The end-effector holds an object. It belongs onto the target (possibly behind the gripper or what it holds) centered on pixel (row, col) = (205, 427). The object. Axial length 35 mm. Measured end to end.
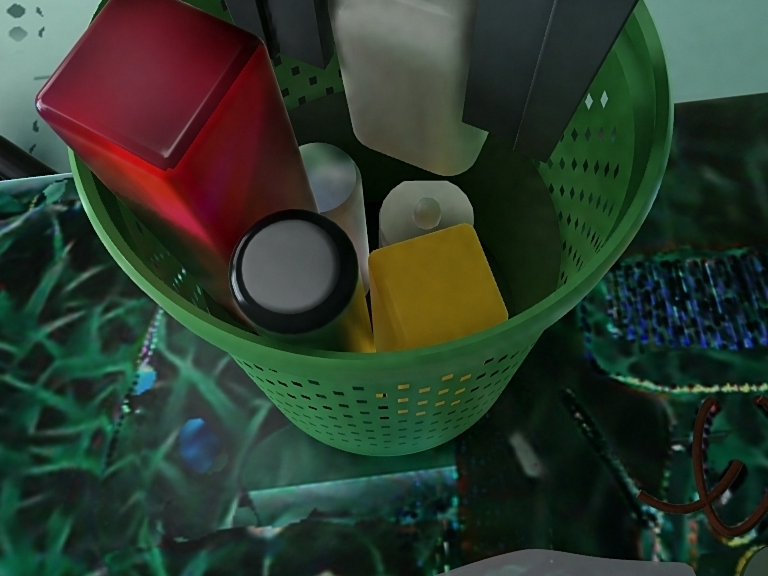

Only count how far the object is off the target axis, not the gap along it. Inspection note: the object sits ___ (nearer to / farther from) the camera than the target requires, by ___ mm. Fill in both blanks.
Nearer to, 1.3 mm
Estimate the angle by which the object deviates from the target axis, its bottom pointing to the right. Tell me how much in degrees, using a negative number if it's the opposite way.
2
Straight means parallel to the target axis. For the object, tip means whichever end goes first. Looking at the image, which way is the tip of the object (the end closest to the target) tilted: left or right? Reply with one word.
right
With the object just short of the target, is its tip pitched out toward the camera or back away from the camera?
Back away from the camera
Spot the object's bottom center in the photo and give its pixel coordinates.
[427, 110]
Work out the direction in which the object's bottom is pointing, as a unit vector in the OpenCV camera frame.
[0.06, 0.28, 0.96]
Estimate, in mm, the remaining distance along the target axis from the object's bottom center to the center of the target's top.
36.5 mm
